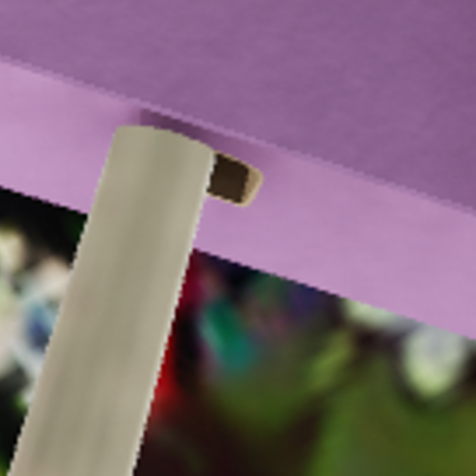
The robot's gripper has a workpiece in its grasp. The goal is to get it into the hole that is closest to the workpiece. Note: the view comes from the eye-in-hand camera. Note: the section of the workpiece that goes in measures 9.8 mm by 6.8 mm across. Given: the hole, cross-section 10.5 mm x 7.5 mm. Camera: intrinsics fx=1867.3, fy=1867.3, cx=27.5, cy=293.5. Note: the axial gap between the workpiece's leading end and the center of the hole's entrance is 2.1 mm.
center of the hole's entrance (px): (202, 170)
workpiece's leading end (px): (163, 149)
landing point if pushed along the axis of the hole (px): (168, 131)
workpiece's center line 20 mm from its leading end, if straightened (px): (113, 332)
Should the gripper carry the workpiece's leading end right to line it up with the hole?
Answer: yes
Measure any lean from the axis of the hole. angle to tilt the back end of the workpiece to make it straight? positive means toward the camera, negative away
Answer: -11°
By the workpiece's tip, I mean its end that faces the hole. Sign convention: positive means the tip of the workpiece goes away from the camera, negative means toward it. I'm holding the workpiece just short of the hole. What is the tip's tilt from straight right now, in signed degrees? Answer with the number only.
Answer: 11
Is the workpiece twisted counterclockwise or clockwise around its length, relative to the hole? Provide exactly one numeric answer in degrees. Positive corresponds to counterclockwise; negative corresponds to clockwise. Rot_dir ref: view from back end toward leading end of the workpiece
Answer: +6
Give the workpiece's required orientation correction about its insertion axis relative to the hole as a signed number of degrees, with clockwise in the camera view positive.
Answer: 6°
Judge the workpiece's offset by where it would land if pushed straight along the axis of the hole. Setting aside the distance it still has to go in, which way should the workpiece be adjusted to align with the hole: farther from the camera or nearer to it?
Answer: Farther
